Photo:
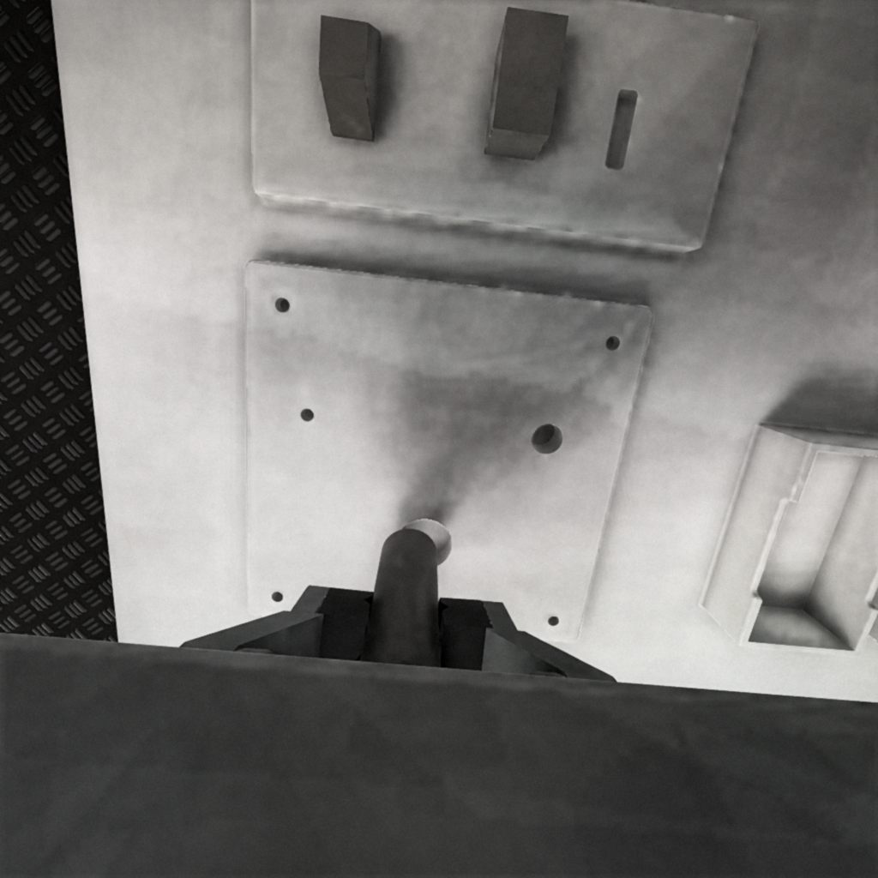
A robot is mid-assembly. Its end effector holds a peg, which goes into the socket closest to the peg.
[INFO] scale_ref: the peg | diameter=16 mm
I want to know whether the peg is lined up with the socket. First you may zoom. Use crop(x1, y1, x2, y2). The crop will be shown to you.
crop(250, 480, 500, 730)
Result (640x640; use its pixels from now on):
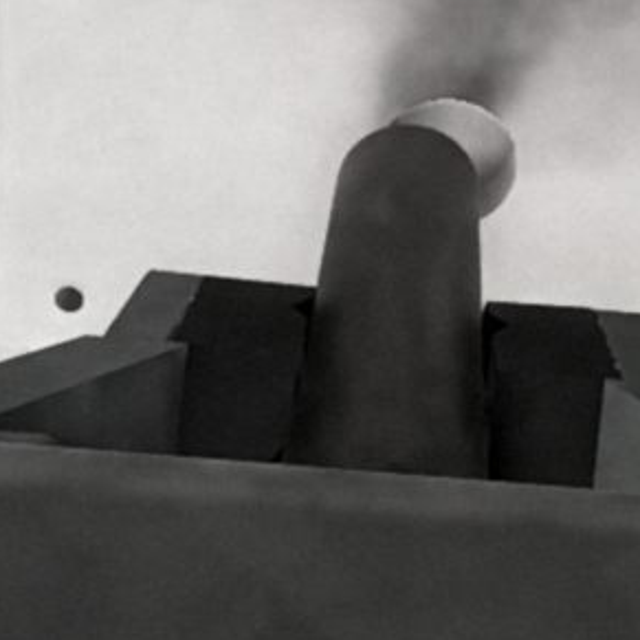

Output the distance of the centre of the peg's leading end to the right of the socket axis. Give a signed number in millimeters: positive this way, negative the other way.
-4

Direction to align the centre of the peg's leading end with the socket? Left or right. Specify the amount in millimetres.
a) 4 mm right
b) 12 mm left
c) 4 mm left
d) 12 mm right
a

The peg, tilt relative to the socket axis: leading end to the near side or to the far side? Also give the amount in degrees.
near side, 1°

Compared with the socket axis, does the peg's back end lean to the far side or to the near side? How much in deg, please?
far side, 1°

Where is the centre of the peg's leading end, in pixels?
(407, 185)

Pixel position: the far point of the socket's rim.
(442, 227)

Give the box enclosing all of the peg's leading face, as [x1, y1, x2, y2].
[336, 122, 478, 247]

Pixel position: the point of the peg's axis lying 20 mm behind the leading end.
(398, 298)

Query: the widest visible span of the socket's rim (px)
141 px

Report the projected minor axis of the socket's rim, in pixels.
126 px

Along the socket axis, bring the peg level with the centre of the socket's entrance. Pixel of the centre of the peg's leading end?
(411, 143)

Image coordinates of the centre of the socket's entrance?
(446, 165)

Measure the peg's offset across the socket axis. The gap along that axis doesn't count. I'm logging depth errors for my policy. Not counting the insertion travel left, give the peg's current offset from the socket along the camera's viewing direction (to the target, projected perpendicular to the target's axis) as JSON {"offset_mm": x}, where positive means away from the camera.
{"offset_mm": -3}

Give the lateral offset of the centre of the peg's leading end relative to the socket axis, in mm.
5 mm
